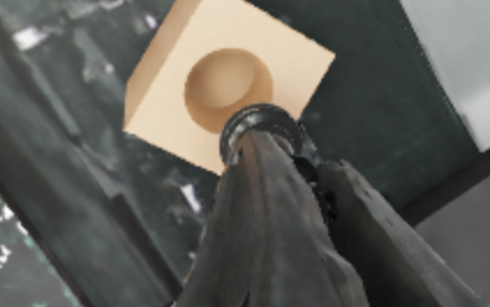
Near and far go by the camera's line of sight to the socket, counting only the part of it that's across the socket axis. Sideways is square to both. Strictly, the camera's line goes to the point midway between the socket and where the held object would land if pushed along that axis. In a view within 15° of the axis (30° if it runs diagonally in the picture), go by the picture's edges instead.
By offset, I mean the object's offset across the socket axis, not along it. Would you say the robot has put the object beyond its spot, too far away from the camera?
Yes
